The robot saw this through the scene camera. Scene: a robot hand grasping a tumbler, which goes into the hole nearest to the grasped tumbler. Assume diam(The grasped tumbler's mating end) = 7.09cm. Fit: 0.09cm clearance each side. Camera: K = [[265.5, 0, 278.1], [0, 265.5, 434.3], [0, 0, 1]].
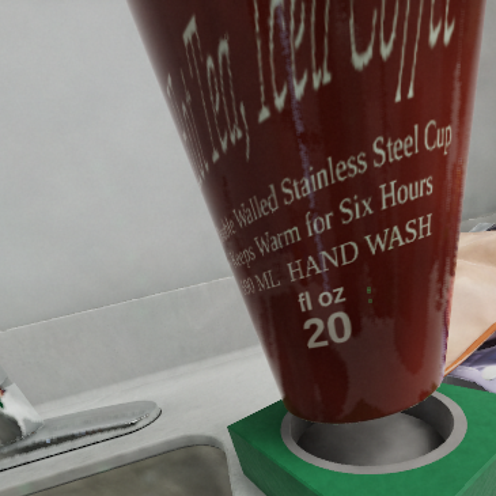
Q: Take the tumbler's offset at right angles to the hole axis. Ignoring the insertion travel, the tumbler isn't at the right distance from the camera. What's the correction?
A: Bring it closer to the camera.

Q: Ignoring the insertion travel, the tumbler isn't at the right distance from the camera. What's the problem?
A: It's too far from the camera.

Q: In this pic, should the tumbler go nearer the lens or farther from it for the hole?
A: Nearer

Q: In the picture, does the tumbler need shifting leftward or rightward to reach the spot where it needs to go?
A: It needs shifting rightward.

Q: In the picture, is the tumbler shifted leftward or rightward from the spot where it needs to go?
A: It's shifted leftward.

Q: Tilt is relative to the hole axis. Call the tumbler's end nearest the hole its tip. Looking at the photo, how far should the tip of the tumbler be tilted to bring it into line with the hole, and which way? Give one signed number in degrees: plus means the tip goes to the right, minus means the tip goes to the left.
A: -5.3°
